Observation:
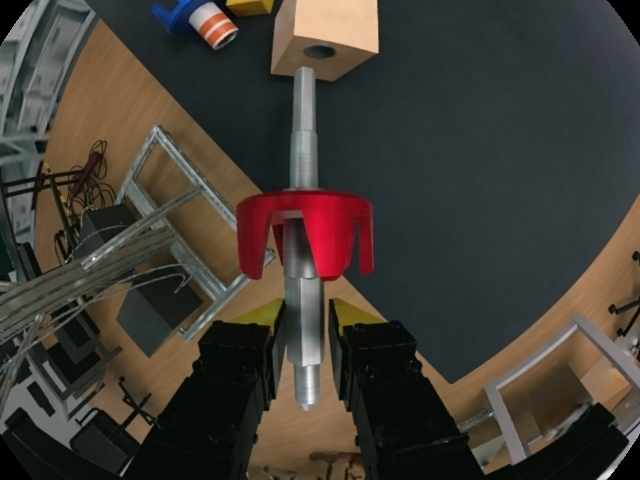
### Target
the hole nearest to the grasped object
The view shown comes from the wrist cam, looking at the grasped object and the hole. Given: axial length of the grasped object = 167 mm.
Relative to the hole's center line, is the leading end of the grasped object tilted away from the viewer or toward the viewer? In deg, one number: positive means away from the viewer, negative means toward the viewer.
+17
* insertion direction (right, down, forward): [0.03, -0.96, -0.27]
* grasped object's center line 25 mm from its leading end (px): (304, 111)
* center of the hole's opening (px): (320, 52)

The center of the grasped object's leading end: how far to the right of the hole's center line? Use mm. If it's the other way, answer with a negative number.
-7.3

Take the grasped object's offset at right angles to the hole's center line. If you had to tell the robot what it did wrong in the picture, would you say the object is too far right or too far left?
I'd say it's too far left.
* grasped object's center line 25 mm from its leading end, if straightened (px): (303, 116)

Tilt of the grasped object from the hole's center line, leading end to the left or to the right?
left

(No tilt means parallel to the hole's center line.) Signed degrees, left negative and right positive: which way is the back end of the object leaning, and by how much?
+2°
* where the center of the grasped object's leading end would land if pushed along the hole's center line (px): (305, 52)
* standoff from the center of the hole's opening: 11.9 mm
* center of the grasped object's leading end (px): (304, 71)
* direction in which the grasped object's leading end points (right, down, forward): [-0.01, -1.00, 0.02]
